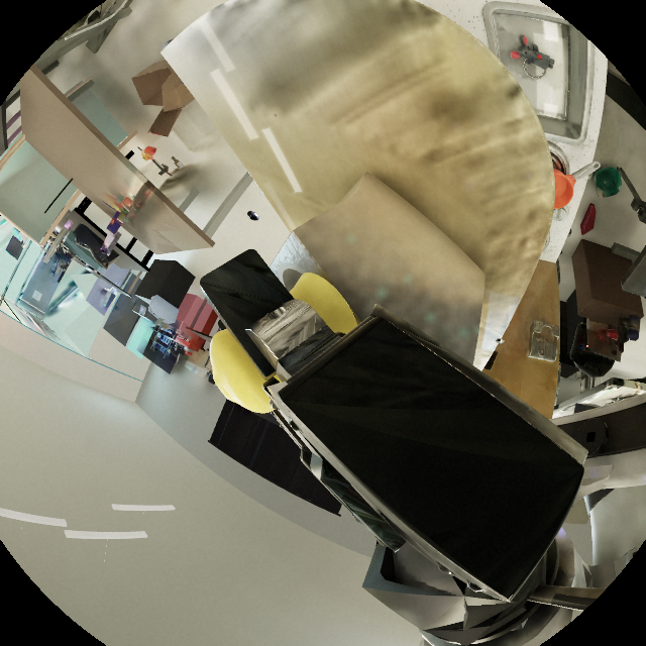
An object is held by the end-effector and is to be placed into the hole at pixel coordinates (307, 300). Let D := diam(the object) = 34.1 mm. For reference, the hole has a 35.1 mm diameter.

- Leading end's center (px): (328, 310)
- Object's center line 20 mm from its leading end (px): (287, 340)
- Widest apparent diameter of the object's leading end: 88 px
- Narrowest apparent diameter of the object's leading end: 37 px
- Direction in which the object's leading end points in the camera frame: [0.75, -0.55, 0.37]
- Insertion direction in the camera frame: [0.71, -0.62, 0.35]
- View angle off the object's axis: 66.0 degrees
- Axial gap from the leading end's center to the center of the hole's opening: 4 mm
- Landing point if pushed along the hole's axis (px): (335, 304)
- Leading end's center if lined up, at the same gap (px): (300, 306)
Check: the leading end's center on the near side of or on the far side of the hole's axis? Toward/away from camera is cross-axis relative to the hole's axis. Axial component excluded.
Near side
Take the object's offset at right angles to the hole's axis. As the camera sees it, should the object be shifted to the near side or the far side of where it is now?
the far side
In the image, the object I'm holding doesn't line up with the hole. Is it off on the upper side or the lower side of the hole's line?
lower
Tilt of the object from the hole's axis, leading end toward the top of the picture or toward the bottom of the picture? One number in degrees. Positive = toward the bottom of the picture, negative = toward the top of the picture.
4.2
